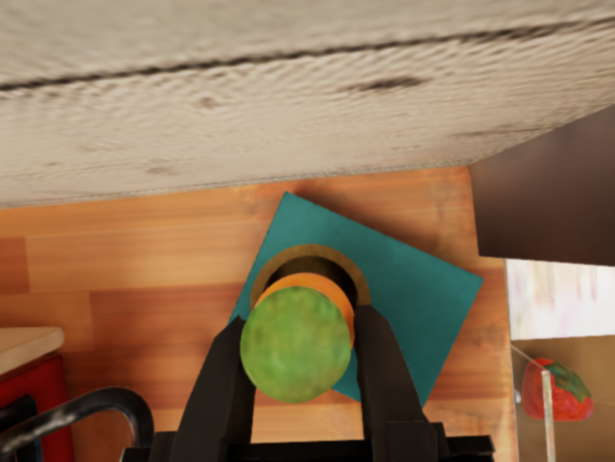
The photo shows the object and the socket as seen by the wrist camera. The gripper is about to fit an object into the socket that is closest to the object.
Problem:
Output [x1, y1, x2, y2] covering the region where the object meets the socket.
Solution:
[220, 220, 440, 440]
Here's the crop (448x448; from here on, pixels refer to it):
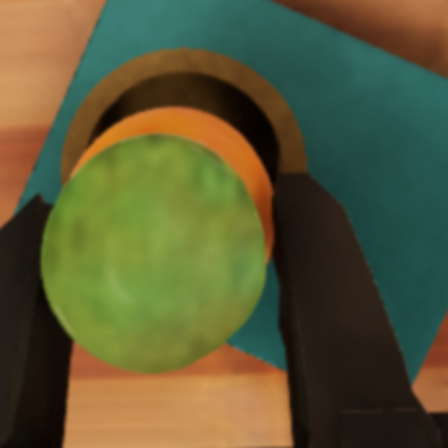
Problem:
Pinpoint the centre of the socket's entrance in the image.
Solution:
(183, 171)
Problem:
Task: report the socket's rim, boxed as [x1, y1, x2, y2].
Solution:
[84, 71, 283, 271]
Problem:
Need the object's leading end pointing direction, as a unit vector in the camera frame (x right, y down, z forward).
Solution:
[0.07, 0.08, 0.99]
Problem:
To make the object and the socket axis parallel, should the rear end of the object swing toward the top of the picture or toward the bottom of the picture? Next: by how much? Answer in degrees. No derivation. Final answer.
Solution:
down, 5.7 degrees
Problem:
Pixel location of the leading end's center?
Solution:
(175, 200)
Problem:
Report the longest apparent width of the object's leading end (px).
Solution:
191 px
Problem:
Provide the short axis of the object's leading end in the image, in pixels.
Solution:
185 px
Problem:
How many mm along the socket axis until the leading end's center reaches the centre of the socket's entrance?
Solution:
Unclear from nearly end-on: roughly 2 to 19 mm. A look from the side would settle it.
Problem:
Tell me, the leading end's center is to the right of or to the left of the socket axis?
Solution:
left
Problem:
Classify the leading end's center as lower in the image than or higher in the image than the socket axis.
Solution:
lower
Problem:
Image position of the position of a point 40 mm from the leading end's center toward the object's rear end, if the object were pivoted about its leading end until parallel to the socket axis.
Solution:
(156, 279)
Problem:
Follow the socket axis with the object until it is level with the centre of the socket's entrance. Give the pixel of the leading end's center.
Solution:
(178, 190)
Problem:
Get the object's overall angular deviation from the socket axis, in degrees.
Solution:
5.7 degrees
